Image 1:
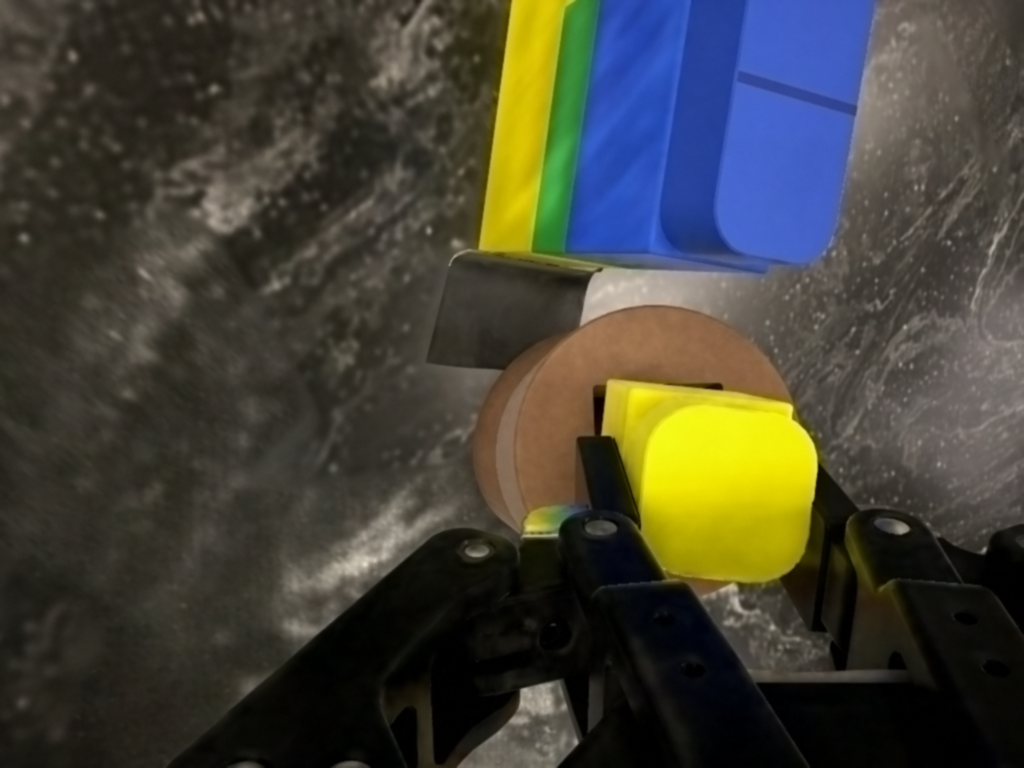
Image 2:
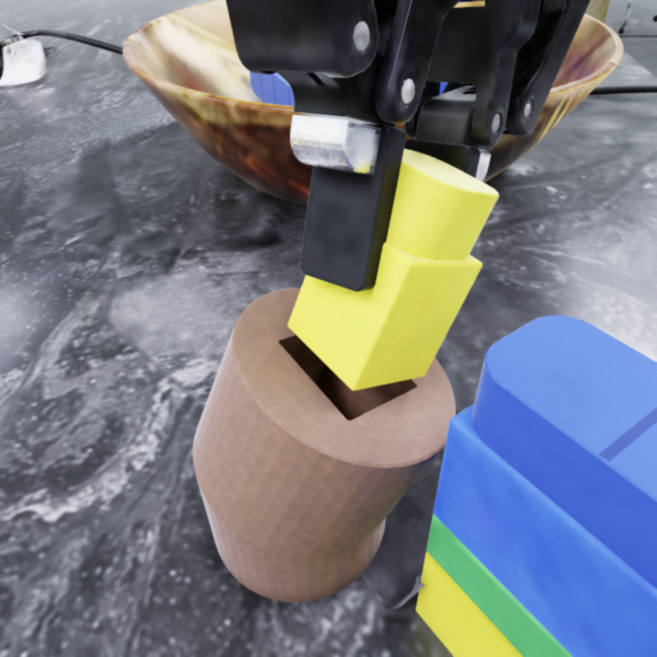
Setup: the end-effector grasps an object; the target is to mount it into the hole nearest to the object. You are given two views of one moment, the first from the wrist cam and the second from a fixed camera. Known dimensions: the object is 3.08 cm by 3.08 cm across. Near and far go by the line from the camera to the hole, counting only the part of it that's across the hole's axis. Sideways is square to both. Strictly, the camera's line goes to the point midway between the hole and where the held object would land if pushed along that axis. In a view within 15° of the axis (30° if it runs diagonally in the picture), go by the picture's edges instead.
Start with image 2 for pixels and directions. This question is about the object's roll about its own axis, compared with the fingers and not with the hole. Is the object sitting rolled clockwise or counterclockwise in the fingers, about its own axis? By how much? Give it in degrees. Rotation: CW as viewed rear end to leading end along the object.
Clockwise, 6 deg
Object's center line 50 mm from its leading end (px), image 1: [719, 489]
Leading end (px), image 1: [666, 451]
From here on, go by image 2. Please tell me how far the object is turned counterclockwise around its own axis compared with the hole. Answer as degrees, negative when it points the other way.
-7
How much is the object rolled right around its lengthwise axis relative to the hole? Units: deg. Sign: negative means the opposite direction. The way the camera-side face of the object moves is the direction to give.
-7
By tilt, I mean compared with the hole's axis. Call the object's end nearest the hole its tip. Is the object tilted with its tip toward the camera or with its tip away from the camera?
It's tilted 9° with its tip toward the camera.
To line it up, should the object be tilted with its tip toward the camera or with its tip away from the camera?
Tilt it 9° with its tip away from the camera.
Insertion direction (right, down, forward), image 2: [-0.36, 0.72, 0.59]
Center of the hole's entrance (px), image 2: [349, 364]
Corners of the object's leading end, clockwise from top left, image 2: [285, 325], [359, 319], [425, 376], [352, 391]
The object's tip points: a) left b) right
b
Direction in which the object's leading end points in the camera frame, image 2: [-0.34, 0.83, 0.44]
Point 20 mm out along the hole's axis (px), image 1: [687, 448]
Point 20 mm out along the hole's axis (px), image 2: [377, 314]
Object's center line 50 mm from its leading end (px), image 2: [428, 189]
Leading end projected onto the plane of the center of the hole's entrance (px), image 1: [660, 452]
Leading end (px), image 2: [356, 351]
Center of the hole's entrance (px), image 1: [661, 450]
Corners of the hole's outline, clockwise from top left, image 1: [592, 385], [722, 382], [729, 516], [597, 520]
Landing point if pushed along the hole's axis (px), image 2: [349, 363]
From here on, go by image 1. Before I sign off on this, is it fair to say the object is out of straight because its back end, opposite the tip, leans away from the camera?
No
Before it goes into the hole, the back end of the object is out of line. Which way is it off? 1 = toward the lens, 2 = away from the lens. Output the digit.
1
